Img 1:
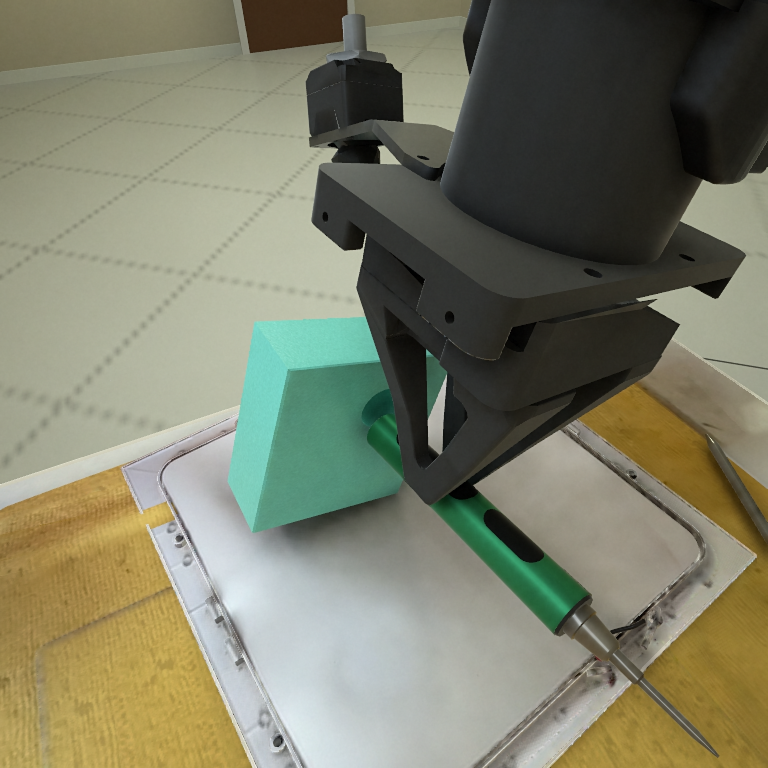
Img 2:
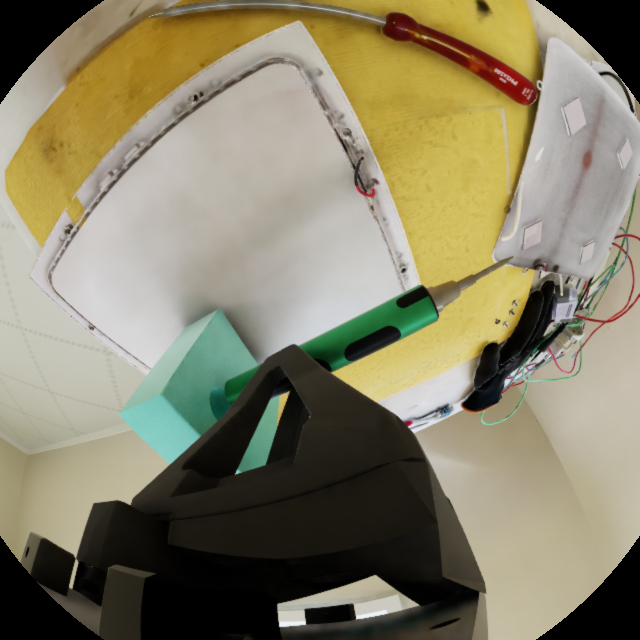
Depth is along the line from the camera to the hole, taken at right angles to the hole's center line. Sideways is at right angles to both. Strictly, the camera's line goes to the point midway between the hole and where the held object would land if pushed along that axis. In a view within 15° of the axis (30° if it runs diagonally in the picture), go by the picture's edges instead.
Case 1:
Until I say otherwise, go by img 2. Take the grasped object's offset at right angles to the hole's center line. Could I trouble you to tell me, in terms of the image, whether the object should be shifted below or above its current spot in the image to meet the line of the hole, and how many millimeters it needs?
Below, 3 mm
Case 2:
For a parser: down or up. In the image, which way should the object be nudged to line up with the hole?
down
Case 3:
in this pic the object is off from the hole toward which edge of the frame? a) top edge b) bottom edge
a
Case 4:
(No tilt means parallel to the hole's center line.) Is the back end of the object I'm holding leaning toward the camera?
Yes.
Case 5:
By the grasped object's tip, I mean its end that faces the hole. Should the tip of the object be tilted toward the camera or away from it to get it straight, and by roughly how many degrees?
Toward the camera, 6°
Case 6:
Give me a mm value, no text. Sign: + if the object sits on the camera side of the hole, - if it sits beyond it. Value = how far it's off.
-6
